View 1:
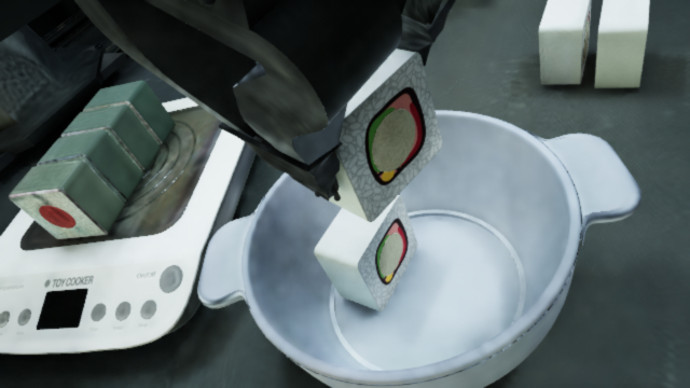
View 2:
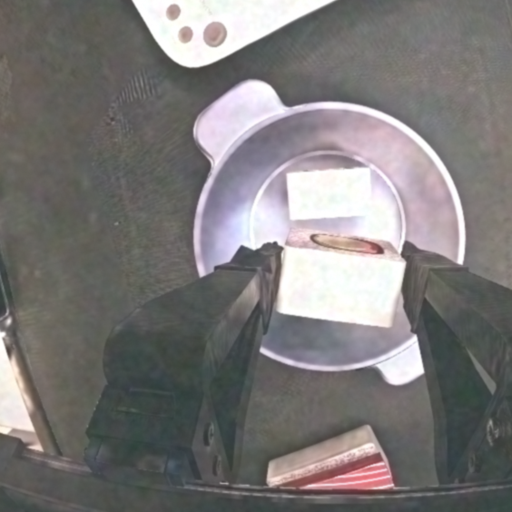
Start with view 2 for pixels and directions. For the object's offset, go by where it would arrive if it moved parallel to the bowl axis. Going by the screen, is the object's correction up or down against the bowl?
The correction is up on the screen.

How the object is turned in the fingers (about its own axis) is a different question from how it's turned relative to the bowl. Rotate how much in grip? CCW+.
+7°

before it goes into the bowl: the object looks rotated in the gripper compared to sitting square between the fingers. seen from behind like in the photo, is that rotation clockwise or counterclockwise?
clockwise
